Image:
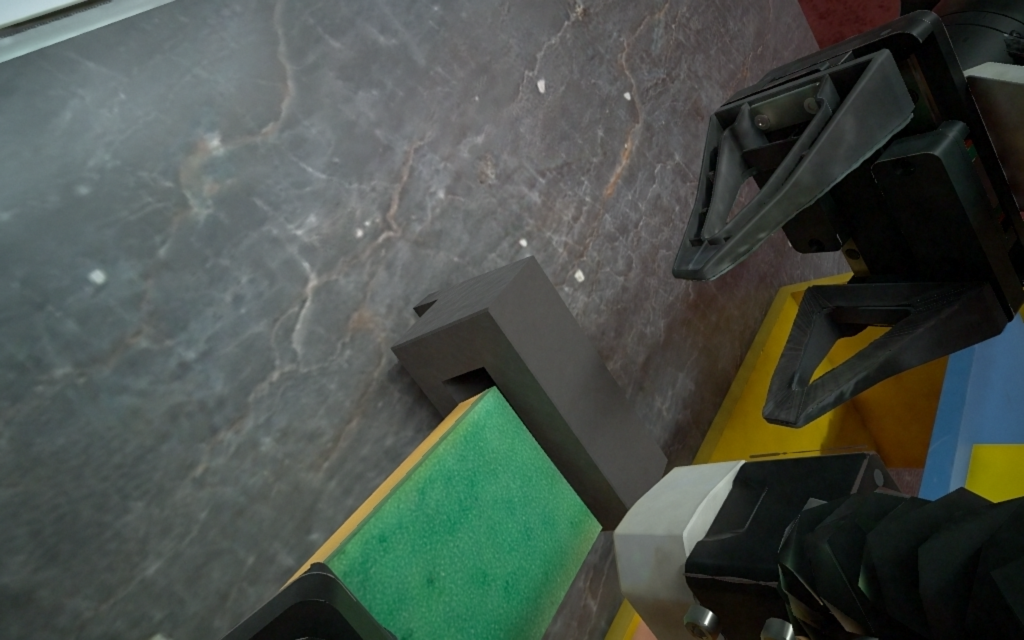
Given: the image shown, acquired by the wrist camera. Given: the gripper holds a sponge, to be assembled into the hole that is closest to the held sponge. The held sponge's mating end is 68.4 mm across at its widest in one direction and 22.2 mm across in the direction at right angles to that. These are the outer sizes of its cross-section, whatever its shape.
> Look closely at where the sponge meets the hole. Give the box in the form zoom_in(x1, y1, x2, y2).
zoom_in(370, 230, 780, 640)
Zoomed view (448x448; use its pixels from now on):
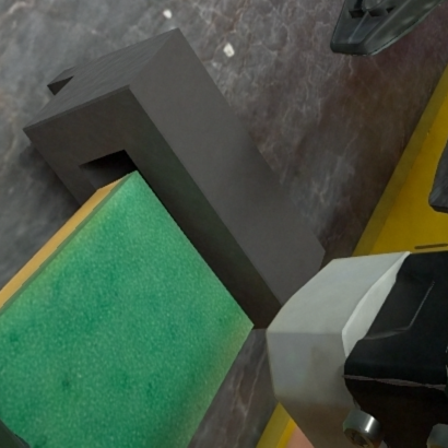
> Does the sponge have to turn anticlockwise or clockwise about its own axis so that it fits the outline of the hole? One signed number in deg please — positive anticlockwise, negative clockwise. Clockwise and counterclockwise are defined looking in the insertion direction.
-7
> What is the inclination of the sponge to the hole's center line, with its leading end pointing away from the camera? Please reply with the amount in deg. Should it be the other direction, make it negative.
0
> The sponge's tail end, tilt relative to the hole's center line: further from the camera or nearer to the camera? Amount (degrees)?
0°
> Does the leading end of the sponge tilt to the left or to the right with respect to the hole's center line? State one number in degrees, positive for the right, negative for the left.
5
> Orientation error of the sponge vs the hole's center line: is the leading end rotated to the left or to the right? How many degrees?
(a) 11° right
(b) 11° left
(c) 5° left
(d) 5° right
d
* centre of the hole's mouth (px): (156,232)
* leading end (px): (175,255)
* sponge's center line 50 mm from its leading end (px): (94,366)
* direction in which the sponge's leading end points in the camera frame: [0.50, -0.49, 0.71]
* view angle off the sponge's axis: 54°
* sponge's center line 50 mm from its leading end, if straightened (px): (106,375)
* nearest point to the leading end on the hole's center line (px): (150,242)
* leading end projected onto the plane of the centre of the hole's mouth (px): (181,245)
